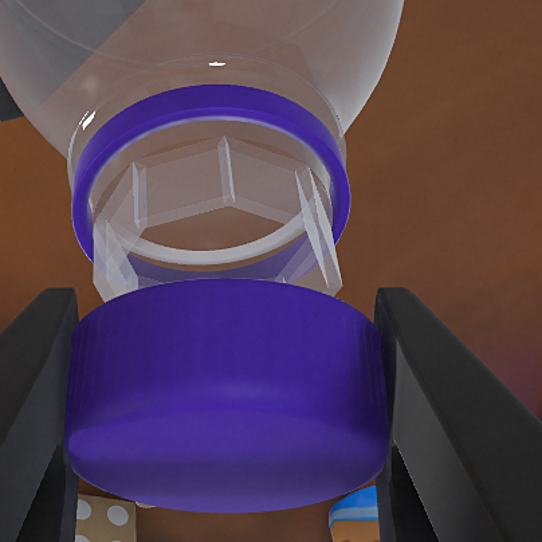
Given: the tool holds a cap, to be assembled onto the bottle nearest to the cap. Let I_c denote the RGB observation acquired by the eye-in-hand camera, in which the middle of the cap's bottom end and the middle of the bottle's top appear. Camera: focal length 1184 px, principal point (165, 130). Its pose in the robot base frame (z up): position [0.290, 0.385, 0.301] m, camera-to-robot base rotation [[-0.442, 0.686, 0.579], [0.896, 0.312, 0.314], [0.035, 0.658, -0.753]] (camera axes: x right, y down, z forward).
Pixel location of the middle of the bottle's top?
(218, 285)
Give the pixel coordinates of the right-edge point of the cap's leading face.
(381, 347)
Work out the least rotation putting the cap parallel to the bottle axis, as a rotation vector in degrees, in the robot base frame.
[3, -14, 0]
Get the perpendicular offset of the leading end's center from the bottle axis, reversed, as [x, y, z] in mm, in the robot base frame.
[-1.7, -1.1, 0.0]
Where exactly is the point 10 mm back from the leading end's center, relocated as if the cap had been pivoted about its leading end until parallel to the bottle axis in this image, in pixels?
(232, 438)
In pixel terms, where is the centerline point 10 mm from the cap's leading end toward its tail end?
(225, 451)
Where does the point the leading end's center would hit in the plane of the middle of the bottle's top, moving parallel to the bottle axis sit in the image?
(220, 299)
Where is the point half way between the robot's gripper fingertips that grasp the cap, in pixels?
(225, 335)
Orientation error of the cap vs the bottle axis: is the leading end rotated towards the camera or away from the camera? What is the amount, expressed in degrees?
13° towards
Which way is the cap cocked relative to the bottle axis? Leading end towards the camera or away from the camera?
Towards
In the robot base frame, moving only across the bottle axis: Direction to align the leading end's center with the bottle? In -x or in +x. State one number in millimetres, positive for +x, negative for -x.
-1.7
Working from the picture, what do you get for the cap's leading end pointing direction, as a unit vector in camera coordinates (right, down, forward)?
[0.02, -0.82, 0.57]
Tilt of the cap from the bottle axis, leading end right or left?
Right
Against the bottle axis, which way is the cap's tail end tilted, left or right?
Left
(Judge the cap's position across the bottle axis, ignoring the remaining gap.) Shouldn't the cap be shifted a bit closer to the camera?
Yes
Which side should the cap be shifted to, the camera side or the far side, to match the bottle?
The camera side, 2.0 mm.
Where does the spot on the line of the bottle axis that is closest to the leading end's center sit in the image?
(223, 335)
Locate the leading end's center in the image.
(224, 349)
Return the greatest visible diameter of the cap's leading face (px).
312
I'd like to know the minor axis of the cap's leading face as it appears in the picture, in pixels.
132
